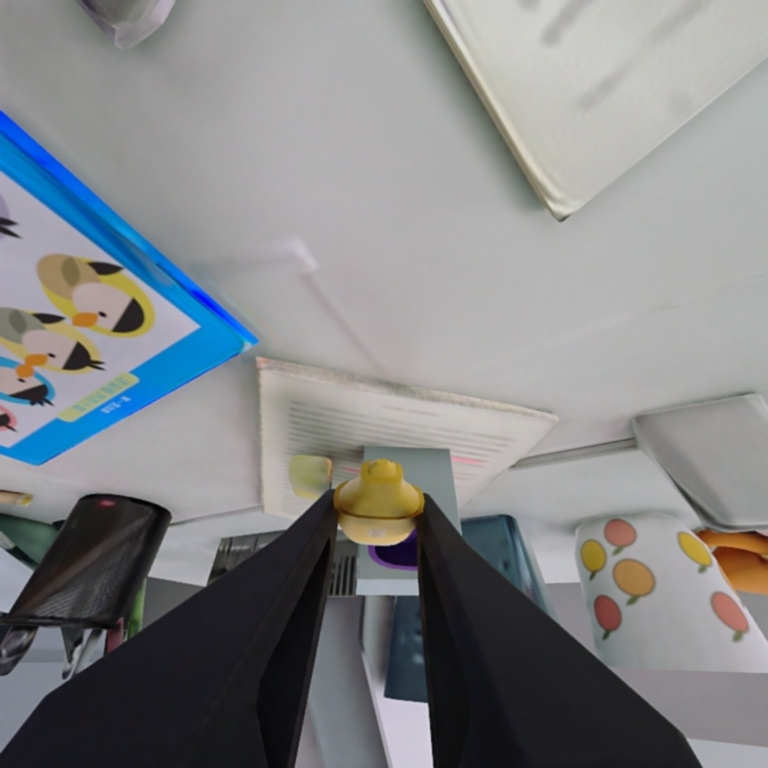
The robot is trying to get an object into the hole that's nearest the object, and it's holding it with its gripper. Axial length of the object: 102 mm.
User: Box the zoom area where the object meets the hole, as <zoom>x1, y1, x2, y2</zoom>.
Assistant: <zoom>220, 360, 470, 610</zoom>
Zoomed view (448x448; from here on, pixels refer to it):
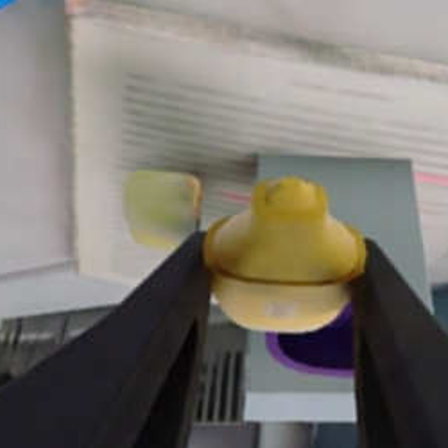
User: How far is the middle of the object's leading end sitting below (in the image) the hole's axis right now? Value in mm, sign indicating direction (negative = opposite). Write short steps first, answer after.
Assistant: Leading end at (279, 307), hole at (338, 332)
Gap along the axis ≈ 9.5 mm
Pushed straight in, it lands at (277, 317)
Its miss has a component of 14.4 px up in the image
Scale that way ≈ 4.06 px/mm
Offset = 14.4 / 4.06 = 3.5 mm
Answer: -3.5
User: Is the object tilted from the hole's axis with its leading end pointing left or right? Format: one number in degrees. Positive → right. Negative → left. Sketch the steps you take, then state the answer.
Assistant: Leading end at (279, 307)
50 mm back along its center line: (282, 271)
If it were straight, that would be at (295, 234)
The difference has a component of 12.2 px left
At about 5.39 px/mm, that's 12.2 / 5.39 = 2.3 mm
Its tail end leans asin(2.3 / 50) = 3° that way, so its leading end points right
Answer: 3
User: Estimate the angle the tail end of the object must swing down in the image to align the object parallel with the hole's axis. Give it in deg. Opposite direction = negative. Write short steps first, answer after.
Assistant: Leading end at (279, 307)
50 mm back along its center line: (282, 271)
If it were straight, that would be at (295, 234)
The difference has a component of 36.3 px down in the image
At about 5.41 px/mm, that's 36.3 / 5.41 = 6.7 mm
Its tail end leans asin(6.7 / 50) = 8° that way, so its leading end points up in the image
Answer: -8
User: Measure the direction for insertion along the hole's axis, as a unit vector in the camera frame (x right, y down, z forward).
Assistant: [-0.08, 0.62, 0.78]
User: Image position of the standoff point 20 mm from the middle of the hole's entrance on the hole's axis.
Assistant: (350, 312)
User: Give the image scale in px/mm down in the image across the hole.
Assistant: 4.1
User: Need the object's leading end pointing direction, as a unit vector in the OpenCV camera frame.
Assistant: [-0.03, 0.52, 0.86]
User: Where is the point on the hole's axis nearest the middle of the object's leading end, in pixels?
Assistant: (343, 323)
